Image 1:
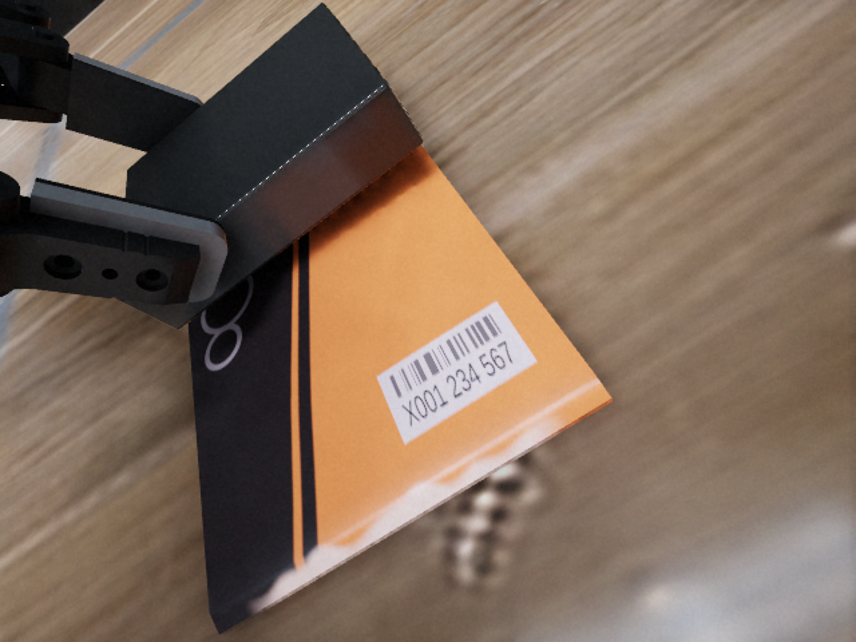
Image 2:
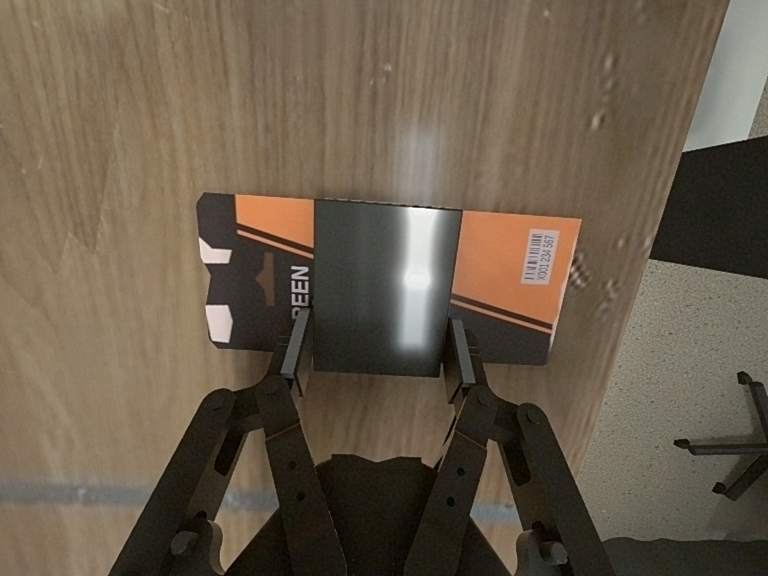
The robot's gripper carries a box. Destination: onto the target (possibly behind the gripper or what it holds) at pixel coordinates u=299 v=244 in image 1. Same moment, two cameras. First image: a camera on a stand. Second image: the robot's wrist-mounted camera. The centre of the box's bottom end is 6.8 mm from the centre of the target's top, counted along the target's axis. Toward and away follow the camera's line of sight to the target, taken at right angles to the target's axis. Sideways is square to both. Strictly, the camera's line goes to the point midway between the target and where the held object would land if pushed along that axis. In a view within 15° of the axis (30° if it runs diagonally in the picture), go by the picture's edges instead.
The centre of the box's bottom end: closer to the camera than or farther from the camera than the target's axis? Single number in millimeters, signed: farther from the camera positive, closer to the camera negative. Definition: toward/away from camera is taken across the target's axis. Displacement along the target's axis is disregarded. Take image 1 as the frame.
23.6
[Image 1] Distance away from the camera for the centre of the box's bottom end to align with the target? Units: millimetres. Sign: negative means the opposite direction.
-23.6
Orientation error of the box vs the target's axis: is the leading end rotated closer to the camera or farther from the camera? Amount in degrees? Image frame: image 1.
Closer, 1°
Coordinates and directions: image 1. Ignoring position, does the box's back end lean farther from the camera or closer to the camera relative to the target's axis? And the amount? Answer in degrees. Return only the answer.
Farther, 1°
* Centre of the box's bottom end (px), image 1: (276,179)
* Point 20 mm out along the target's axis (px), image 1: (250,200)
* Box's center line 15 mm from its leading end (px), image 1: (239,144)
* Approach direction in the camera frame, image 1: [0.44, 0.45, 0.78]
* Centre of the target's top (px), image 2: (425,290)
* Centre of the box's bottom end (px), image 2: (382,286)
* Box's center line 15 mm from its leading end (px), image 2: (382,294)
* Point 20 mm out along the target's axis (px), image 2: (431,300)
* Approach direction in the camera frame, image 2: [-0.03, -0.26, 0.97]
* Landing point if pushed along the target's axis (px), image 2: (381,283)
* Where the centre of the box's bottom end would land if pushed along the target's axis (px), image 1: (290,193)
